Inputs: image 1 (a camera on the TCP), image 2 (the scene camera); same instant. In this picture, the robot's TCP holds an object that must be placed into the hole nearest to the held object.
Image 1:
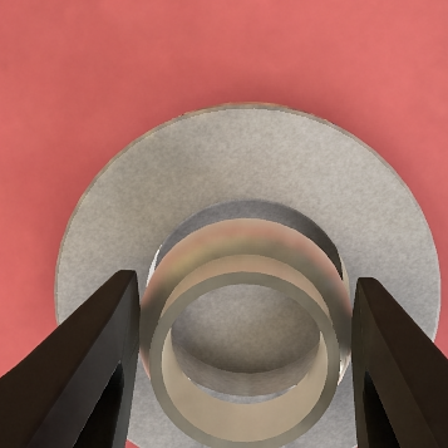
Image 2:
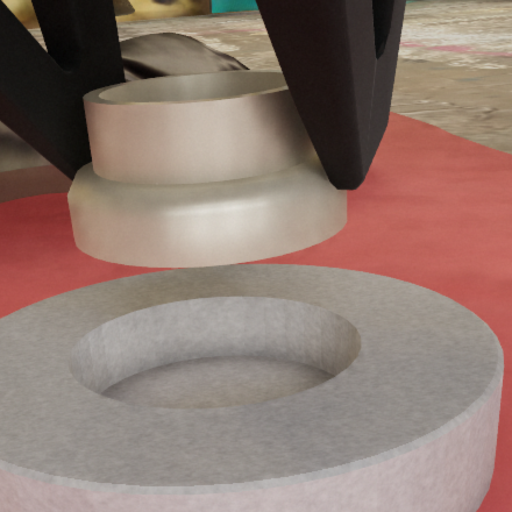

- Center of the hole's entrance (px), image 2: [214, 344]
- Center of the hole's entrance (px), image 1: [248, 299]
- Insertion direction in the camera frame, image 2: [0.07, 0.88, 0.48]
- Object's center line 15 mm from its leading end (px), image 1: [245, 355]
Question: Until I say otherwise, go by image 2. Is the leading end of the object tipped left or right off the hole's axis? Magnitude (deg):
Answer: Right, 0.6°
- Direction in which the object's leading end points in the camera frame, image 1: [-0.01, -0.13, 0.99]
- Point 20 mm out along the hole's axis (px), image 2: [203, 207]
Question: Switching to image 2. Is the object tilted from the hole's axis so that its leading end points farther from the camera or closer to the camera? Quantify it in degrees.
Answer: Farther, 1.1°
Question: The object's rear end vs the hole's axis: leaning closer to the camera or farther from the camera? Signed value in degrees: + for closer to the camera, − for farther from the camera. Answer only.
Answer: 1.1
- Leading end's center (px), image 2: [210, 224]
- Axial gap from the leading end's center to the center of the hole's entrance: 17.1 mm
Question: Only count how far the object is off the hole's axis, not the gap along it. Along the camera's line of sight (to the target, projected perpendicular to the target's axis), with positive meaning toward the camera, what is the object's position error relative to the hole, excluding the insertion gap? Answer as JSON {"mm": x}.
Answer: {"mm": -2.0}
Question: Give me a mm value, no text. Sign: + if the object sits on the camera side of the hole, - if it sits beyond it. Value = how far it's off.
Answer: -2.0
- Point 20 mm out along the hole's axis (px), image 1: [247, 336]
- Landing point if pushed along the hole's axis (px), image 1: [247, 288]
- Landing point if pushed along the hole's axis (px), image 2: [219, 338]
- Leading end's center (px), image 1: [246, 319]
